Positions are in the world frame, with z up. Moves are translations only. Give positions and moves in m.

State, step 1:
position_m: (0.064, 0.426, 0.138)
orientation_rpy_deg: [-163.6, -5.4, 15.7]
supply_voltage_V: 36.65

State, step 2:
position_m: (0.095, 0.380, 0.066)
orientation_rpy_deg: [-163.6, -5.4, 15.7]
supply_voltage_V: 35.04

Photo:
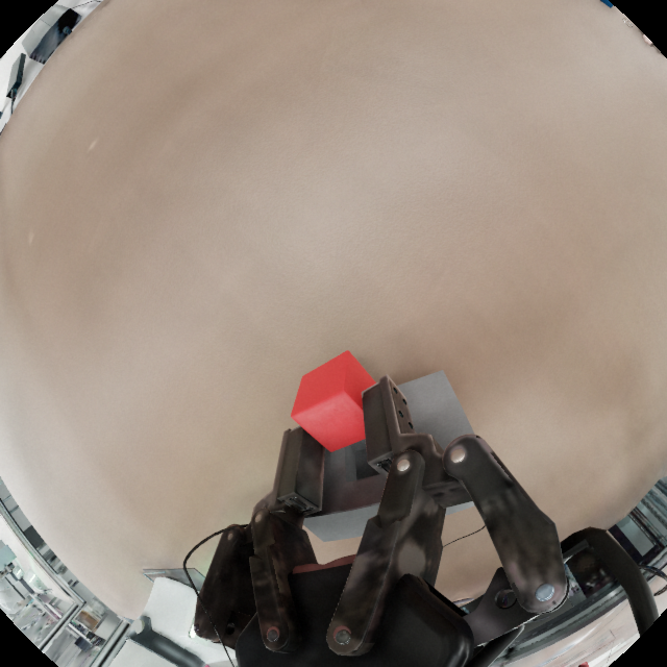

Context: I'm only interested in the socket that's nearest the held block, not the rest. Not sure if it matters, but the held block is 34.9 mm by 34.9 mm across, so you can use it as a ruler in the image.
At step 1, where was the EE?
(0.064, 0.426, 0.138)

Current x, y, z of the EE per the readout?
(0.095, 0.380, 0.066)
